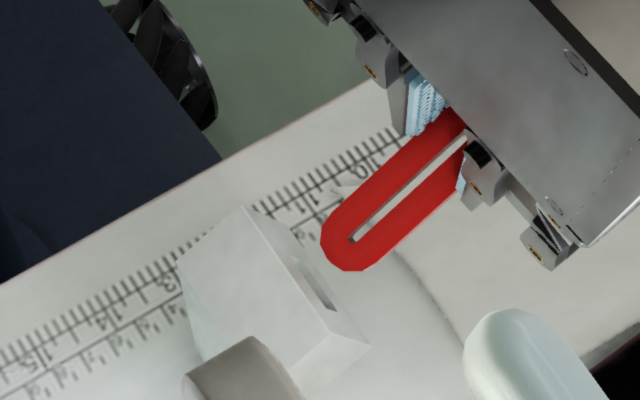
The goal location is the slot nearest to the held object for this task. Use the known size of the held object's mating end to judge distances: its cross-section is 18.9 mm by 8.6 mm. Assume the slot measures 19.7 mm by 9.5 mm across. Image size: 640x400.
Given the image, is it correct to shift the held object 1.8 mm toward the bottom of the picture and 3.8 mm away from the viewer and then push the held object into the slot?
Not yet. That move goes the wrong way. Roll the held object 17.0° clockwise, as seen from its rear end. Shift the held object 1.8 mm toward the bottom of the picture and 3.8 mm toward the viewer. Then slide it straight in.
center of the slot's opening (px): [313, 283]
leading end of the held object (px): [331, 259]
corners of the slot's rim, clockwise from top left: [287, 254], [301, 260], [338, 312], [325, 308]
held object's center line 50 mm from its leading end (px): [462, 140]
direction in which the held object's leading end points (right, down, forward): [-0.72, 0.67, 0.18]
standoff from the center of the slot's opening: 7.7 mm
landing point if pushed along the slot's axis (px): [311, 276]
